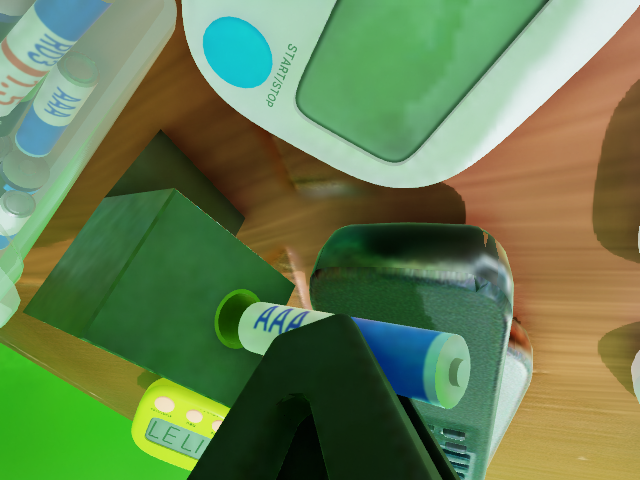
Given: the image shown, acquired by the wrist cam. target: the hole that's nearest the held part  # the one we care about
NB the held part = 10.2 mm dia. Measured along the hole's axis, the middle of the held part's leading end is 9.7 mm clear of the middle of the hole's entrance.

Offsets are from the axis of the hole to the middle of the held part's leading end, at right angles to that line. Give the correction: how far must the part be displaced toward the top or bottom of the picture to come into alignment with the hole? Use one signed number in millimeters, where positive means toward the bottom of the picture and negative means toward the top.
-0.8 mm
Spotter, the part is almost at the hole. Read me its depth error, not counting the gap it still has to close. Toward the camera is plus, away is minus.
+2.6 mm
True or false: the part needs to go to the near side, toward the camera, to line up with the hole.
False
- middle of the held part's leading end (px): [257, 326]
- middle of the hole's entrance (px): [240, 318]
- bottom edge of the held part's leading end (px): [250, 351]
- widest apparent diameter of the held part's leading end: 50 px
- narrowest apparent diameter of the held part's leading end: 38 px
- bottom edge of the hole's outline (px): [233, 344]
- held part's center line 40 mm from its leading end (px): [428, 365]
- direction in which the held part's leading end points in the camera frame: [-0.73, -0.01, 0.69]
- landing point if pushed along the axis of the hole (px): [229, 320]
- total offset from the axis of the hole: 2.8 mm
